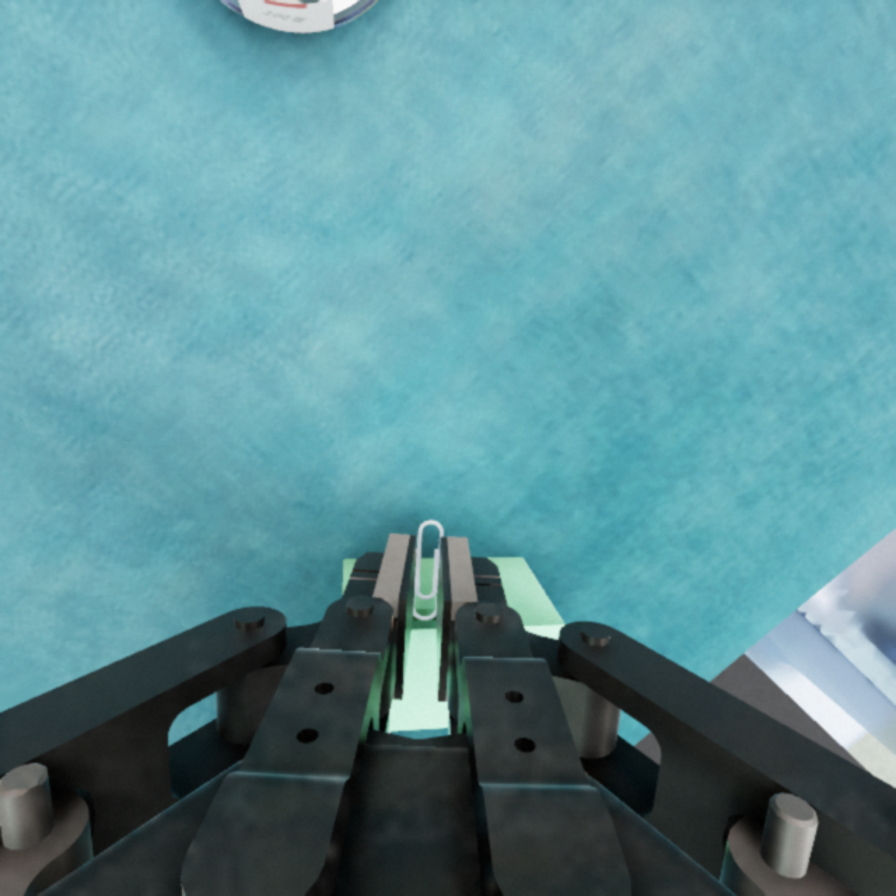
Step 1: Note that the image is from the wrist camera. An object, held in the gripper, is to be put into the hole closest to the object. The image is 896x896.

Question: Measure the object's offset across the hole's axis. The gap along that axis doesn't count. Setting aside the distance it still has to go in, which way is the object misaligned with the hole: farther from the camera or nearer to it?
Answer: Nearer
